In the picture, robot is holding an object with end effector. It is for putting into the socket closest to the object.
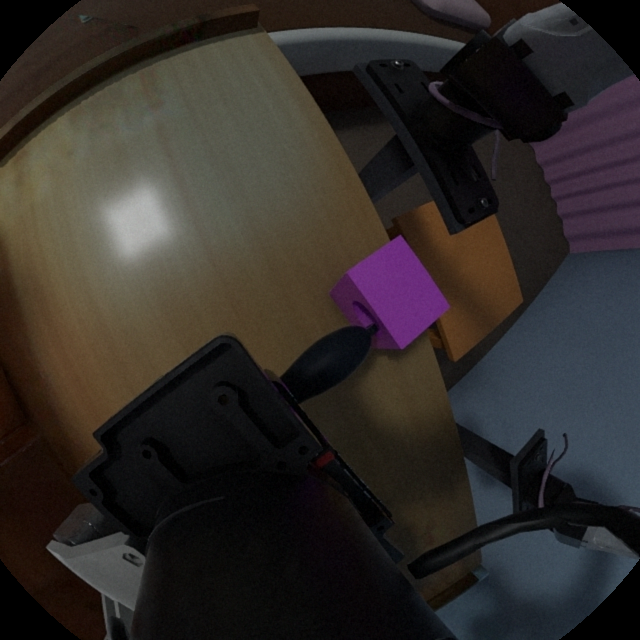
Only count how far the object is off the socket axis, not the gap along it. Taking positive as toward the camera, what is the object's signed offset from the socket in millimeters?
+9.6 mm

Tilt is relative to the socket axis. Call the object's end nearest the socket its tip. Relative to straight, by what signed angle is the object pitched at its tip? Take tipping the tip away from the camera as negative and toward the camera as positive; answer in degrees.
-2.5°

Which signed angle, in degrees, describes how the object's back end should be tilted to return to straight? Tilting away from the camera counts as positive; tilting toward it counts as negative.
+2.5°

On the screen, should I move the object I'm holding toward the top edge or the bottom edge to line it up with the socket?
top

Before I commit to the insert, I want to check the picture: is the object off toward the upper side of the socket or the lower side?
It's off toward the lower side in the picture.
